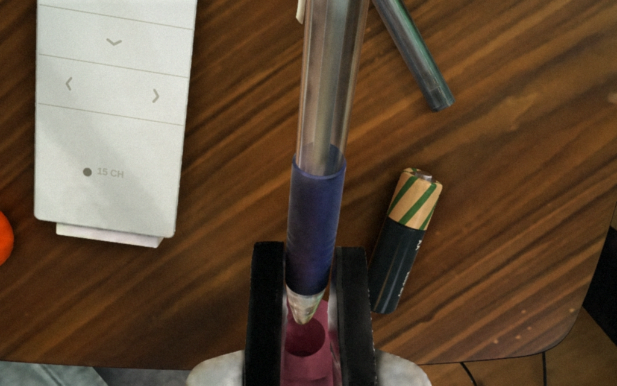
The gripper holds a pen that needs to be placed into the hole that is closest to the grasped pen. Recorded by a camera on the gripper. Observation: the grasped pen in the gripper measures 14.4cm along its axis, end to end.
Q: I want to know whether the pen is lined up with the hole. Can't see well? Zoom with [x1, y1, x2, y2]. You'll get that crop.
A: [260, 166, 480, 386]
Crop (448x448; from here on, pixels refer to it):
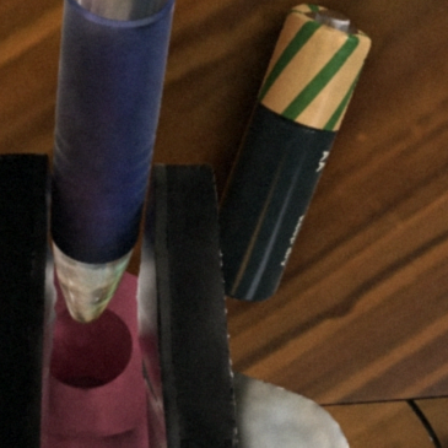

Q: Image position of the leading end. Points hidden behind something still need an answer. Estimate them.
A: (85, 311)

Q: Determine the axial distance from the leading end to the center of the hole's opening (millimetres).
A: 5.1 mm

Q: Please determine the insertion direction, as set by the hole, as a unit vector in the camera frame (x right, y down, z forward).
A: [-0.04, 0.75, 0.66]

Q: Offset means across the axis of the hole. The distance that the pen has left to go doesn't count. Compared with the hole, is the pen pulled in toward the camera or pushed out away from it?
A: Pushed out

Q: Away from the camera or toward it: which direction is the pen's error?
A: Away from the camera.

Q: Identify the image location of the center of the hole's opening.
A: (86, 345)

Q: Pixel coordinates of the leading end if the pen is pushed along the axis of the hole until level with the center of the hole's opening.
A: (84, 334)

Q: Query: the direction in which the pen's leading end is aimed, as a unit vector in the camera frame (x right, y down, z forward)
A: [-0.07, 0.70, 0.72]

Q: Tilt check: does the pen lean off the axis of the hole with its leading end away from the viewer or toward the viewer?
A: away

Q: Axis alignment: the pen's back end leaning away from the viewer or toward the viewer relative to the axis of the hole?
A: toward

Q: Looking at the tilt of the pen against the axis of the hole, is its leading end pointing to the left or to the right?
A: left

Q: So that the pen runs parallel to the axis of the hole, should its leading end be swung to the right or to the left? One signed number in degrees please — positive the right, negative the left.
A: 1.7
